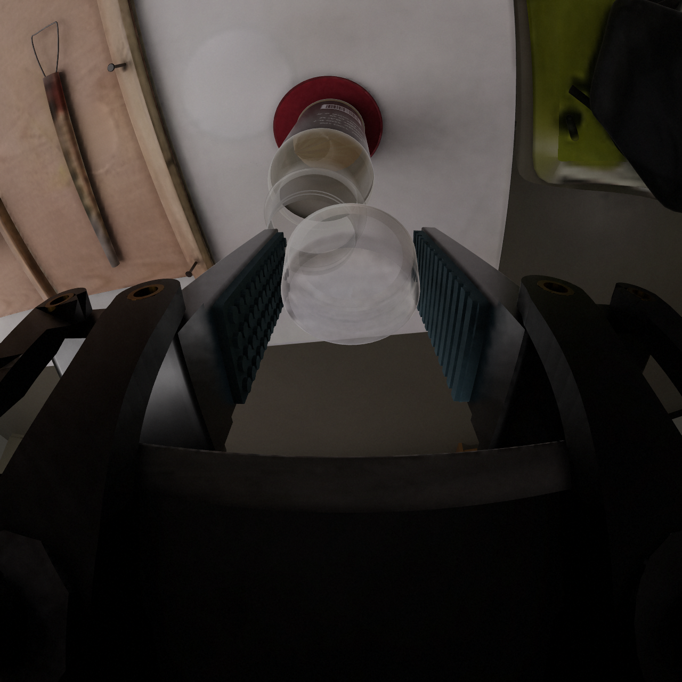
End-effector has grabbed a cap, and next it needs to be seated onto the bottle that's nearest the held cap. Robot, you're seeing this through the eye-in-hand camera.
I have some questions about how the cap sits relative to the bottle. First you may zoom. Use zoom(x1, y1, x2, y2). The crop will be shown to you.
zoom(150, 40, 470, 360)
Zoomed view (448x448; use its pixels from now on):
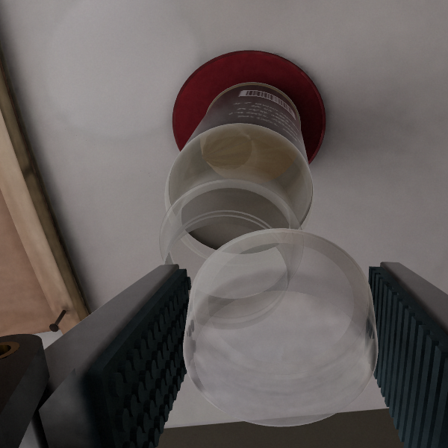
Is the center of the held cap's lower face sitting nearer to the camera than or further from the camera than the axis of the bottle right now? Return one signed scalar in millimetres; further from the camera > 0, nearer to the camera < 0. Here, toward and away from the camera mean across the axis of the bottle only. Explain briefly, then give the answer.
Leading end at (280, 308), bottle at (226, 274)
Gap along the axis ≈ 16.2 mm
Pushed straight on, it lands at (280, 273)
Its miss has a component of 4.2 px nearer to the camera
Scale that way ≈ 3.29 px/mm
Offset = 4.2 / 3.29 = 1.3 mm
Final answer: -1.3
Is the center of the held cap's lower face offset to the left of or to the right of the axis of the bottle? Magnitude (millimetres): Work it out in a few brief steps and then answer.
Leading end at (280, 308), bottle at (226, 274)
Gap along the axis ≈ 16.2 mm
Pushed straight on, it lands at (280, 273)
Its miss has a component of 54.1 px to the right
Scale that way ≈ 3.86 px/mm
Offset = 54.1 / 3.86 = 14.0 mm
Final answer: 14.0 mm right
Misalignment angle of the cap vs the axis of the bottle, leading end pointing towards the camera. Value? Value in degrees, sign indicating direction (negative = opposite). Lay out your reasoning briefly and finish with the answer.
Leading end at (280, 308)
20 mm back along its center line: (280, 363)
If it were straight, that would be at (281, 363)
The difference has a component of 0.1 px further from the camera
At about 3.78 px/mm, that's 0.1 / 3.78 = 0.0 mm
Its tail end leans asin(0.0 / 20) = 0° that way
Final answer: 0
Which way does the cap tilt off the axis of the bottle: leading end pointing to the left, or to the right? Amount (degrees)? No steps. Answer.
1° right
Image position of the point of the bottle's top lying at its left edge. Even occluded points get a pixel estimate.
(162, 271)
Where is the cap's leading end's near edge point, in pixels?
(290, 225)
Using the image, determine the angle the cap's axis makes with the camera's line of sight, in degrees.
34
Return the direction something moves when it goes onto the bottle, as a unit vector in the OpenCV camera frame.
[0.01, -0.74, 0.67]
